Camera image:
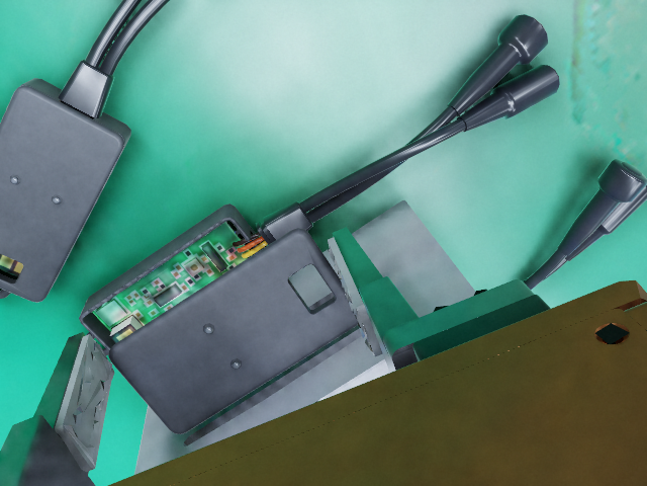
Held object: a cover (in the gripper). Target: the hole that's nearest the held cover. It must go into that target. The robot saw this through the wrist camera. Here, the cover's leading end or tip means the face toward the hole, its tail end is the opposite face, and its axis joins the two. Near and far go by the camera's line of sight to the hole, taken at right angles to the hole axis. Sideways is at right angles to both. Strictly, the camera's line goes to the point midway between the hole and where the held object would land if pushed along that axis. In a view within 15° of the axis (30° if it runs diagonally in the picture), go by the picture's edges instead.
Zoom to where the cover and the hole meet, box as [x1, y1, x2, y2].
[120, 116, 490, 486]
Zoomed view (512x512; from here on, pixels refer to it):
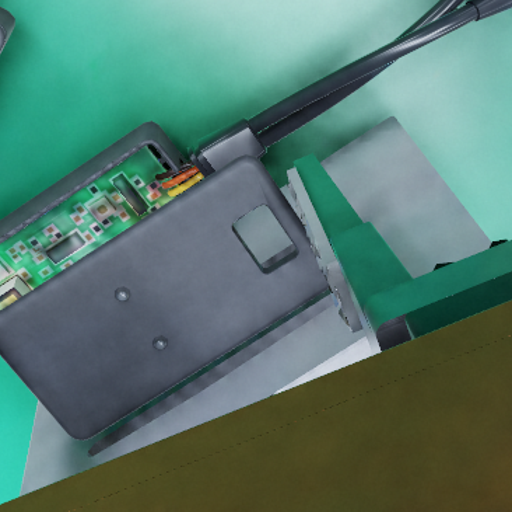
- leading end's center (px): [208, 364]
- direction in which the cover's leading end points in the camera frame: [0.53, 0.79, 0.30]
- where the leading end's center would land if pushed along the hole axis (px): [215, 373]
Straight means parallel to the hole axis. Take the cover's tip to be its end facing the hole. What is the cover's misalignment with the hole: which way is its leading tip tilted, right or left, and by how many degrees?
Left, 3 degrees
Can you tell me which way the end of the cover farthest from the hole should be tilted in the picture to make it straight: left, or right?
Left
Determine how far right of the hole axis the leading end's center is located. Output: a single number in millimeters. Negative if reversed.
0.0
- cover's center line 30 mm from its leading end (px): [126, 258]
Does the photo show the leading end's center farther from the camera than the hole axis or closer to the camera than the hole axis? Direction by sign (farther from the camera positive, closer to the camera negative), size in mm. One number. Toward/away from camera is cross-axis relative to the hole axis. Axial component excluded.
0.5
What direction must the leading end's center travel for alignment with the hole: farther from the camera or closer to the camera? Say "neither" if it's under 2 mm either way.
neither
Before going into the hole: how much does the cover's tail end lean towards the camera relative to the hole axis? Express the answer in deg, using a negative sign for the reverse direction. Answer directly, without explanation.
-5
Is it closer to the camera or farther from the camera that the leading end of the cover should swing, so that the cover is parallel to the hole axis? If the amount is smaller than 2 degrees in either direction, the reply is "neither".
farther
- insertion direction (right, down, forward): [0.54, 0.74, 0.40]
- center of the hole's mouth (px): [216, 374]
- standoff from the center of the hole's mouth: 2.7 mm
